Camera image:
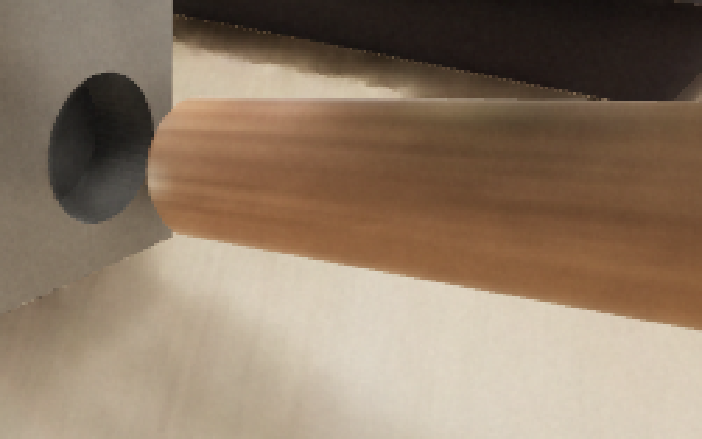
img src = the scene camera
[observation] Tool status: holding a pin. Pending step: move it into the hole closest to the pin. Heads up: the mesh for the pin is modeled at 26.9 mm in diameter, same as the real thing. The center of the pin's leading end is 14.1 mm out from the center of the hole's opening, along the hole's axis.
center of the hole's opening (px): (104, 148)
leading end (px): (186, 165)
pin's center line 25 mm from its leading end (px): (307, 177)
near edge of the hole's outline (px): (50, 137)
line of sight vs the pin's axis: 54 deg
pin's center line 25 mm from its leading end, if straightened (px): (306, 191)
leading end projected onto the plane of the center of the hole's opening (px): (131, 153)
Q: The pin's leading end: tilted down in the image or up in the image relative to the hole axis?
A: down
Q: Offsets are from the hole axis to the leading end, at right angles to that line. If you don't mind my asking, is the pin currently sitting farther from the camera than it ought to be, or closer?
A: farther
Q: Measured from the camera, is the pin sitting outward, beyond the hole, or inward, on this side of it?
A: Outward
